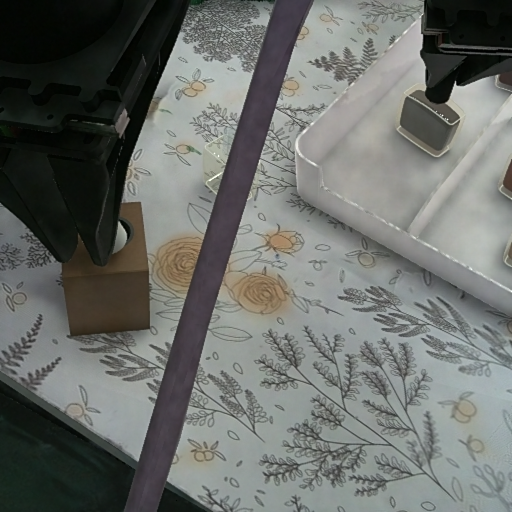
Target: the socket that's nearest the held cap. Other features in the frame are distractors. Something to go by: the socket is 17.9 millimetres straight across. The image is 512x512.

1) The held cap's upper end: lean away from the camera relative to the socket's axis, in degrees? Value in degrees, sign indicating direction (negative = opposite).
-8
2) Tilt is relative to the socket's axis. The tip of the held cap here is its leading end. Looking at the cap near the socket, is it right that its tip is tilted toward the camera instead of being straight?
No
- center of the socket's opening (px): (112, 232)
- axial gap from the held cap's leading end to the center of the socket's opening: 5.9 mm
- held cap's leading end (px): (111, 240)
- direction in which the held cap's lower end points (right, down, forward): [0.19, 0.47, 0.86]
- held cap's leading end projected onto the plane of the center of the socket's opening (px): (112, 248)
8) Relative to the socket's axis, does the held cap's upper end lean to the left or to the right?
left
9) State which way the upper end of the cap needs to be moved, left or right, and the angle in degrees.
Right, 17 degrees
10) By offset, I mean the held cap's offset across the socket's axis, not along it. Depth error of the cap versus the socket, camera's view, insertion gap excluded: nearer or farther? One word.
nearer
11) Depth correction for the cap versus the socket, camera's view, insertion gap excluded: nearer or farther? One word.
farther
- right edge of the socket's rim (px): (130, 231)
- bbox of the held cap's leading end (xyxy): [96, 226, 127, 254]
